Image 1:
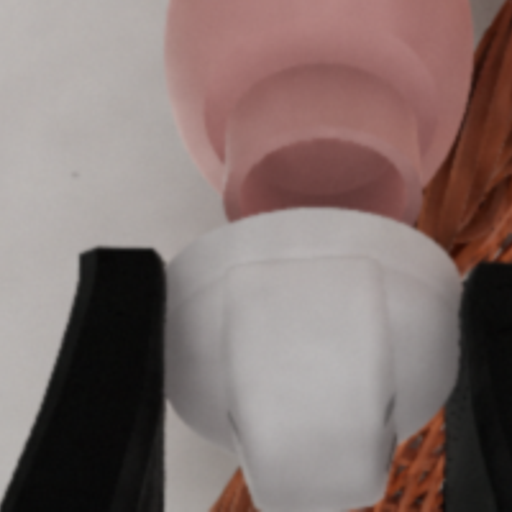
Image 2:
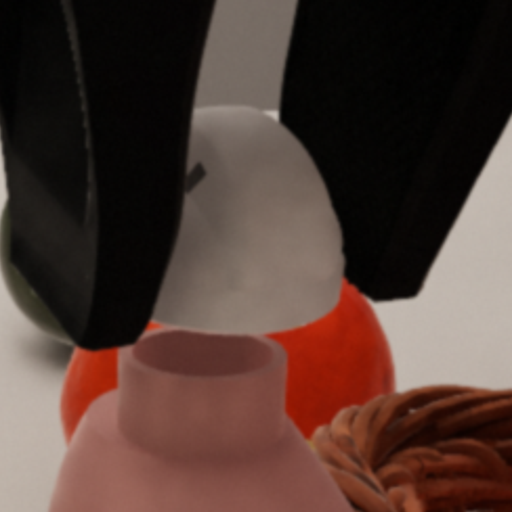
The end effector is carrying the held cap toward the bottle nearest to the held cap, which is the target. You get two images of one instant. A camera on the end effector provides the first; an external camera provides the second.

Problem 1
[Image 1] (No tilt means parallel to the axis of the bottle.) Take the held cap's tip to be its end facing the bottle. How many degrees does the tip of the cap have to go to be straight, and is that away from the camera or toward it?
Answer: 6.2°, away from the camera
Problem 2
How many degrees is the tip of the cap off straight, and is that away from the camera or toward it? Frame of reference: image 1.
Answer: 6.2°, toward the camera
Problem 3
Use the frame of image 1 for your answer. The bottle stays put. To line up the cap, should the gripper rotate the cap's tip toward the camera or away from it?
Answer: Rotate the tip 6.2° away from the camera.
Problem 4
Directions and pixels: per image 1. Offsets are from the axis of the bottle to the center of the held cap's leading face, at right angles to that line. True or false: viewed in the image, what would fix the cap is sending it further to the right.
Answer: True
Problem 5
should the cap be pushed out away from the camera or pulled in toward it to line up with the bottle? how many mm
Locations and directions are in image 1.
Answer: pulled in toward the camera, 3.4 mm
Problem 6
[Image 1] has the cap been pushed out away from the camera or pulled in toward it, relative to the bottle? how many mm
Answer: pushed out away from the camera, 3.4 mm
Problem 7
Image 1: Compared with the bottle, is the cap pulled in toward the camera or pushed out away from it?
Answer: Pushed out
